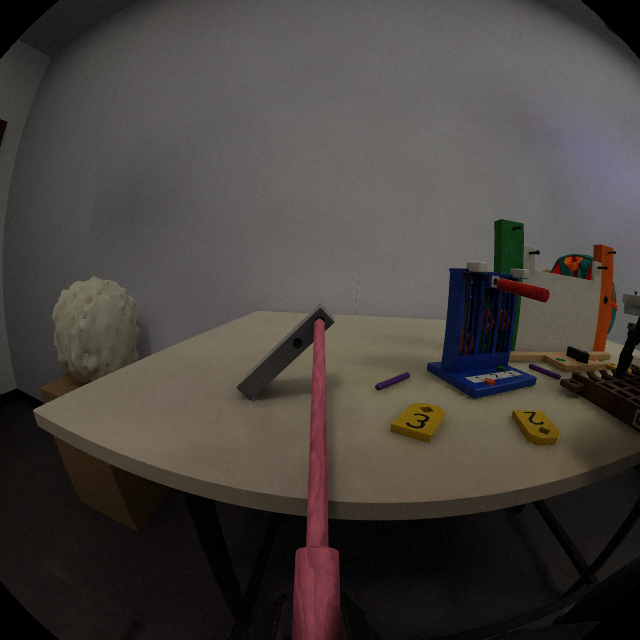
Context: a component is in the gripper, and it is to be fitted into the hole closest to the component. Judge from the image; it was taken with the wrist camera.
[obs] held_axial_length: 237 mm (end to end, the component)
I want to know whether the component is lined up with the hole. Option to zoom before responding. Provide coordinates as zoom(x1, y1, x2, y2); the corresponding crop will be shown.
zoom(280, 270, 380, 370)
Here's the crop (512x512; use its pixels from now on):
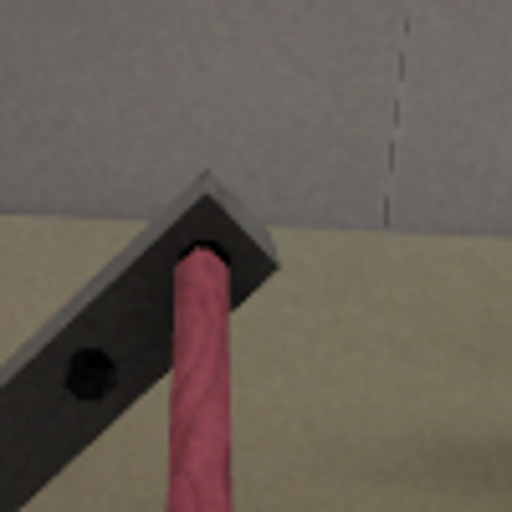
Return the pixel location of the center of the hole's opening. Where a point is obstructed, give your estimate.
x=204, y=267
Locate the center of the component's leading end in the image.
x=202, y=256
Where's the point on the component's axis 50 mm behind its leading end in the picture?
x=200, y=416
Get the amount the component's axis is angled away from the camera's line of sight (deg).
29°
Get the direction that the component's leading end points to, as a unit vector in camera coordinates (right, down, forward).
[0.00, -0.48, 0.88]
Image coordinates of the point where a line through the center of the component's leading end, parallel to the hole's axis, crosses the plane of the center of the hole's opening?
x=202, y=255
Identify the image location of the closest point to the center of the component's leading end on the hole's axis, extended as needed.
x=204, y=268
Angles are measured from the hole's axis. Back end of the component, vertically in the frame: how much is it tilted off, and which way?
20°, down
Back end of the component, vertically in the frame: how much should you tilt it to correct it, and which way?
20°, up
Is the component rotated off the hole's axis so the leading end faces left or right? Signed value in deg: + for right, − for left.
0
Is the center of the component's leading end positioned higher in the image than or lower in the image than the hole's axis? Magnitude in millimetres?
Higher, 2.2 mm
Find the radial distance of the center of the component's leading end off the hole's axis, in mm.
2.3 mm
